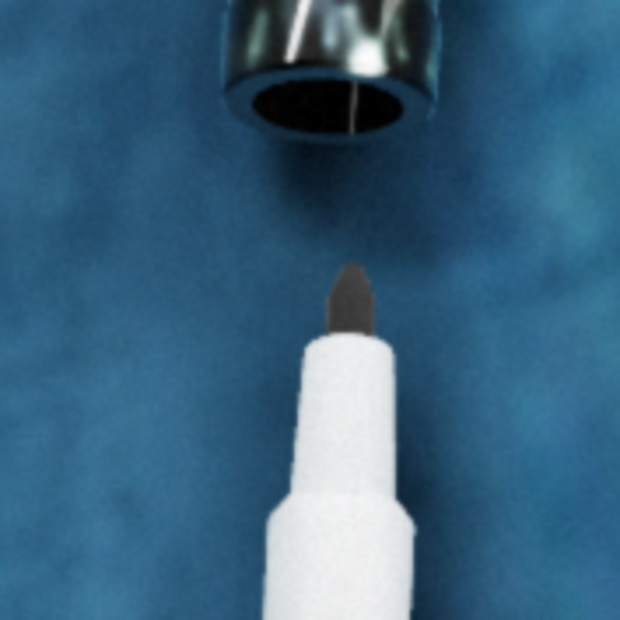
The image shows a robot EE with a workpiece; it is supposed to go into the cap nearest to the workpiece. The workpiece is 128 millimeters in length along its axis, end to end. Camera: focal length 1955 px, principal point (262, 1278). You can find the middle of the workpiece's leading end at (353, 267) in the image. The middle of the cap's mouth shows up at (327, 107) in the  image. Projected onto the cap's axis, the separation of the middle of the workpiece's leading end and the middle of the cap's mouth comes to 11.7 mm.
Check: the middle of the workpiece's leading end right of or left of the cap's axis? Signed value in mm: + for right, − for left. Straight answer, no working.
2.5
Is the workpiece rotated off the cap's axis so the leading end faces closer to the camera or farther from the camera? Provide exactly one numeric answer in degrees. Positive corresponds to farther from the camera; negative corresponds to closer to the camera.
11
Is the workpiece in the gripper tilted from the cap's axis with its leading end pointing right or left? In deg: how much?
0°
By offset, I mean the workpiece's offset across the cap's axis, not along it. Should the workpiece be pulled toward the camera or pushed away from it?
pushed
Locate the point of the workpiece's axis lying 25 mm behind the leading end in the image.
(338, 596)
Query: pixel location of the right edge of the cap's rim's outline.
(404, 110)
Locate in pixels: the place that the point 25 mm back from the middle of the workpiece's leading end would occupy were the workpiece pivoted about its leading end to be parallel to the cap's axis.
(336, 610)
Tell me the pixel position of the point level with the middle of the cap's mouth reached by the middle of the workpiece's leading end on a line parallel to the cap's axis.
(361, 98)
